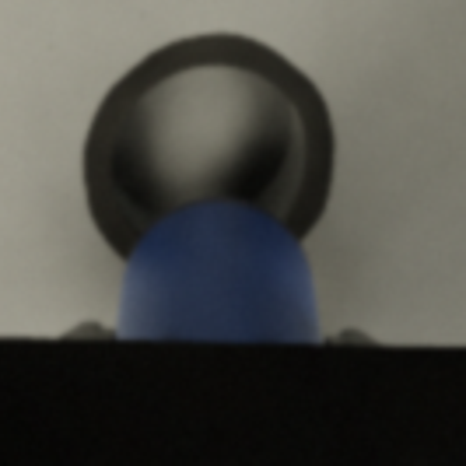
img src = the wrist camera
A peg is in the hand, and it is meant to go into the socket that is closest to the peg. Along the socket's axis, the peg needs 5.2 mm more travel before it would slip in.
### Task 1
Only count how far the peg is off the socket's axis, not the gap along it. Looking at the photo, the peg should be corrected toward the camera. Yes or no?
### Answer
Yes
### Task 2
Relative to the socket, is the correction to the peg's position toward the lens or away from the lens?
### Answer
Toward the lens
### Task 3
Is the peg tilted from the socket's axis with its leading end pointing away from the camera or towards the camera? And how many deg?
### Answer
9 degrees away
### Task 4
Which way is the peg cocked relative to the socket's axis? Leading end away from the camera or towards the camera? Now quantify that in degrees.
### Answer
9 degrees away
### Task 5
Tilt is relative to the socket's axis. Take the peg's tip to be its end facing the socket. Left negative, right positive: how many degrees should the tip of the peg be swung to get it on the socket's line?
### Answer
-6°
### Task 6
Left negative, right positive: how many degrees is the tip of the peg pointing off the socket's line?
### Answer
6°
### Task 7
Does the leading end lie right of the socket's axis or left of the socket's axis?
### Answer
left
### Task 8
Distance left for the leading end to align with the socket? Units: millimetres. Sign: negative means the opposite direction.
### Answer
-2.9
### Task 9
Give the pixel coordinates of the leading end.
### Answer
(217, 293)
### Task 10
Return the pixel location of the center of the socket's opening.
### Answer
(210, 163)
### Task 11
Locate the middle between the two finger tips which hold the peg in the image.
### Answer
(208, 377)
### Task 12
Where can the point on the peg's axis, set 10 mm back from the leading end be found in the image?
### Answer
(217, 335)
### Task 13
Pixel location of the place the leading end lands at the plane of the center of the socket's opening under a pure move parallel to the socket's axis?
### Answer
(209, 266)
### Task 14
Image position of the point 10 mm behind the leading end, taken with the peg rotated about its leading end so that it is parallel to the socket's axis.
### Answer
(236, 350)
